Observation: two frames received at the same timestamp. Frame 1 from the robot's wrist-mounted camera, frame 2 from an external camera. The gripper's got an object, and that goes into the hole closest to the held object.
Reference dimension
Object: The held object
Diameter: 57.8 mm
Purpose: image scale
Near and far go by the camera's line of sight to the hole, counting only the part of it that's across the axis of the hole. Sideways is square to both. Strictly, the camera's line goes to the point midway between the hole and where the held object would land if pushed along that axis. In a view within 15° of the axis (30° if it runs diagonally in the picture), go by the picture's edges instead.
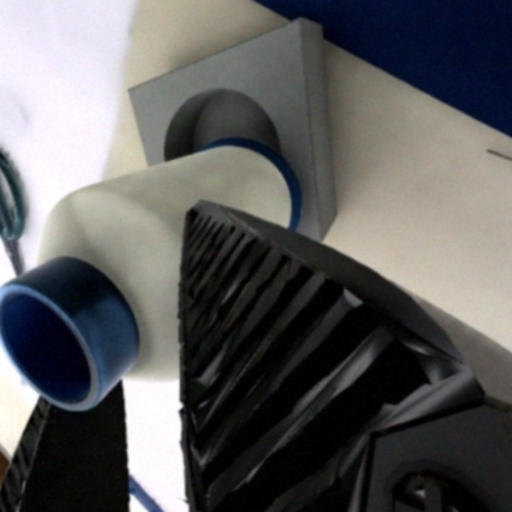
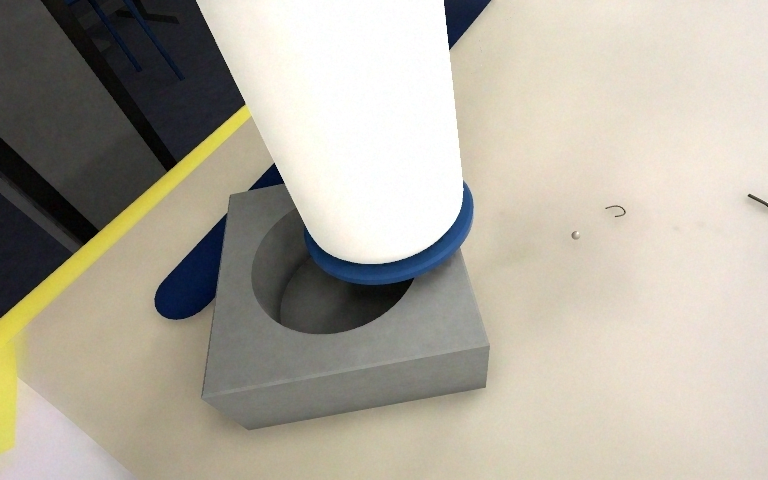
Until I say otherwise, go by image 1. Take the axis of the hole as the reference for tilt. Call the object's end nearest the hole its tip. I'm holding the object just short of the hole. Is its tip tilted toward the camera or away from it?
Away from the camera.
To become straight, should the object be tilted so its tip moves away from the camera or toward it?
It should be tilted so its tip moves toward the camera.
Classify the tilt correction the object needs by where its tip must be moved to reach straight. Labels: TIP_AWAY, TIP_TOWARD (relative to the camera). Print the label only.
TIP_TOWARD
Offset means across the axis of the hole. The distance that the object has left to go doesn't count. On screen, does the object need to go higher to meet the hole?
Yes
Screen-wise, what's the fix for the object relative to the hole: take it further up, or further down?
Take it further up on the screen.
